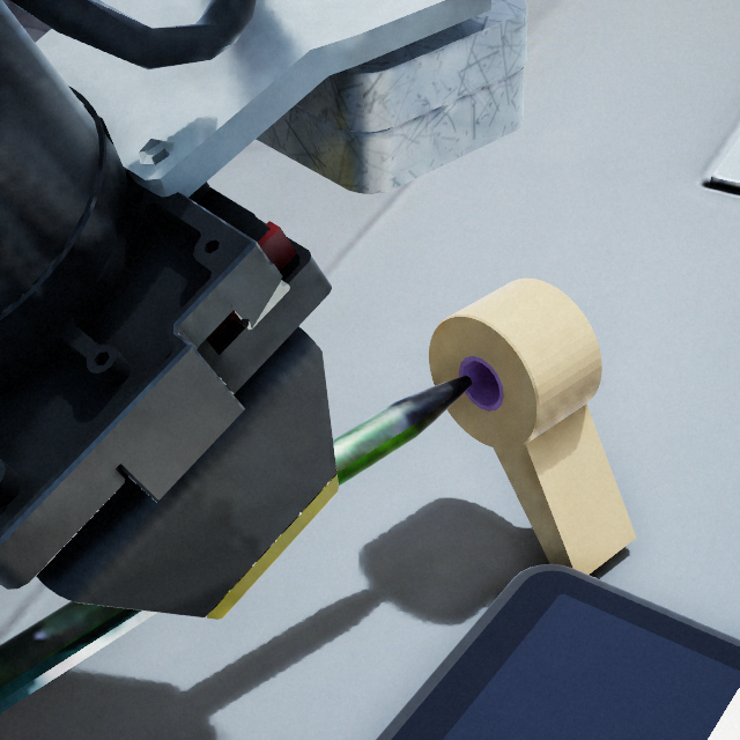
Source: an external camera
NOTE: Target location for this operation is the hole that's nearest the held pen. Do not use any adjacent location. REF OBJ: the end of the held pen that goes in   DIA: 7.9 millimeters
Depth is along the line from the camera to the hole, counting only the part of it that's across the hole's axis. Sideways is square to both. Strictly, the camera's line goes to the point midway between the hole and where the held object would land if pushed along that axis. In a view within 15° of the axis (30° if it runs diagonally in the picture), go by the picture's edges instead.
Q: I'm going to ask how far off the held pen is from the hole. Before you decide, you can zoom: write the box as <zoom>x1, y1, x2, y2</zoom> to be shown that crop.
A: <zoom>340, 290, 530, 480</zoom>
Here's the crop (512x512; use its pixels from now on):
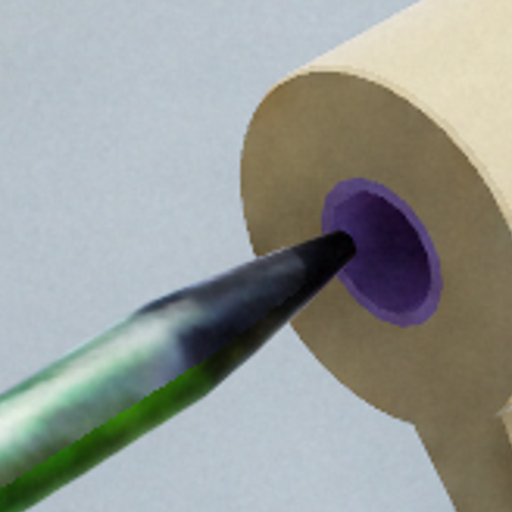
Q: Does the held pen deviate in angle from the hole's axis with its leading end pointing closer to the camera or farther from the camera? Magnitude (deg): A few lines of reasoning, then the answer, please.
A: If it were straight, the held pen would be seen about 53° from end-on
It's seen about 58° from end-on
Its back end leans 58 - 53 = 5° farther from the camera, so its leading end points closer to the camera
So: 5° closer
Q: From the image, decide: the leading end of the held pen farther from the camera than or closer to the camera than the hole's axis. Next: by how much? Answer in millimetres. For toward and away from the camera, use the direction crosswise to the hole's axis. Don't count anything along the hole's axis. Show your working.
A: Leading end at (353, 238), hole at (380, 252)
Gap along the axis ≈ 0.6 mm
Pushed straight in, it lands at (357, 236)
Its miss has a component of 11.0 px farther from the camera
Scale that way ≈ 6.94 px/mm
Offset = 11.0 / 6.94 = 1.6 mm
So: 1.6 mm farther
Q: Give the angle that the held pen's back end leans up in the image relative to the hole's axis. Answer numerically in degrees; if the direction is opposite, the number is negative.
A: -1
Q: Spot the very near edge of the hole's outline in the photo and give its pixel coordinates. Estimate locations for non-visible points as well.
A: (417, 231)
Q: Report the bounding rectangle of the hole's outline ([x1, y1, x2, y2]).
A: [332, 190, 430, 314]
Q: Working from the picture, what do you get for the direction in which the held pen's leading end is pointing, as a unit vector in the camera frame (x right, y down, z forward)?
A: [0.76, -0.45, 0.48]
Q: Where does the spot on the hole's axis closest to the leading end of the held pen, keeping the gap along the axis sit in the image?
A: (376, 255)
